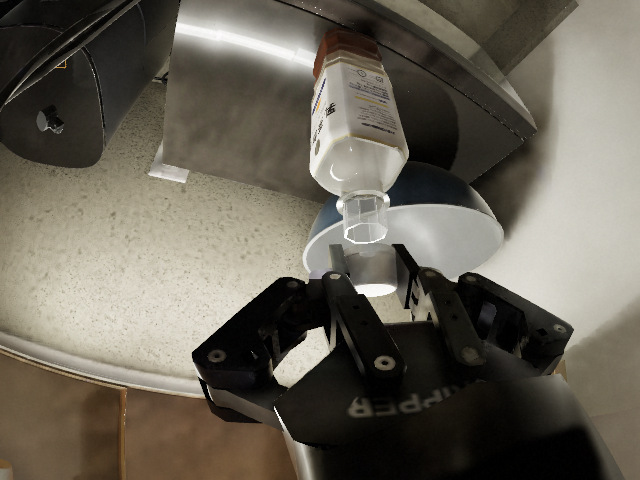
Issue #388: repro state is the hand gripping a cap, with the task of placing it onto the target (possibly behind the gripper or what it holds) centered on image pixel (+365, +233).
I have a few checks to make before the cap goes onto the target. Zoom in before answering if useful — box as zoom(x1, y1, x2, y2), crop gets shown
zoom(310, 200, 430, 320)
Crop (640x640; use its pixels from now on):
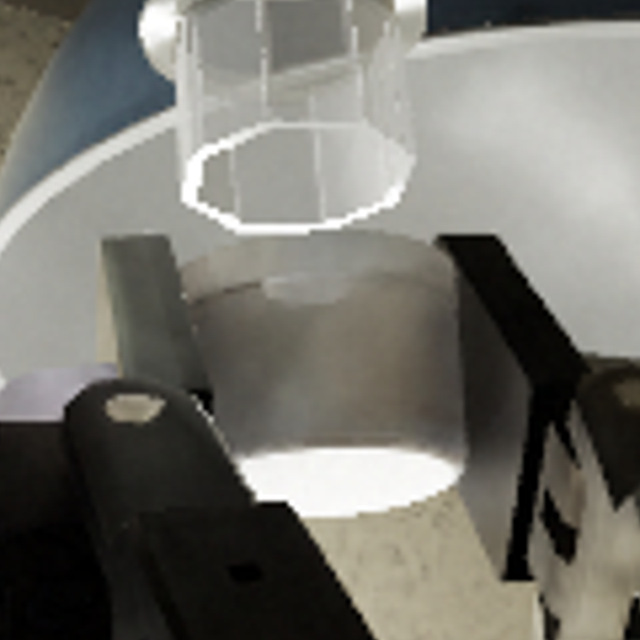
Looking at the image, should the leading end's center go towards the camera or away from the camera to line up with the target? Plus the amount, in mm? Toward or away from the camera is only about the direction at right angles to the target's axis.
away, 0.2 mm
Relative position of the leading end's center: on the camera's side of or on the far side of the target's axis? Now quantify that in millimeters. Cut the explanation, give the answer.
camera's side, 0.2 mm
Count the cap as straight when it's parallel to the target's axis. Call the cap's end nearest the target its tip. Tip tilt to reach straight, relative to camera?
3° away from the camera.
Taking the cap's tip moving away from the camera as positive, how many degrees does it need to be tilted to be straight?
3°
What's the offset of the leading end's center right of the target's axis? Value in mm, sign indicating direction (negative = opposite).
0.1
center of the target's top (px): [297, 180]
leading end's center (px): [306, 287]
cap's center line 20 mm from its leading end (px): [320, 470]
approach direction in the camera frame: [0.00, -0.89, 0.46]
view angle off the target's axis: 62°
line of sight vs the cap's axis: 69°
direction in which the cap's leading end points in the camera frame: [-0.01, -0.91, 0.42]
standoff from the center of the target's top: 13.0 mm
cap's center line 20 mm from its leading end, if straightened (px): [319, 468]
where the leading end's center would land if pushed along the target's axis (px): [298, 179]
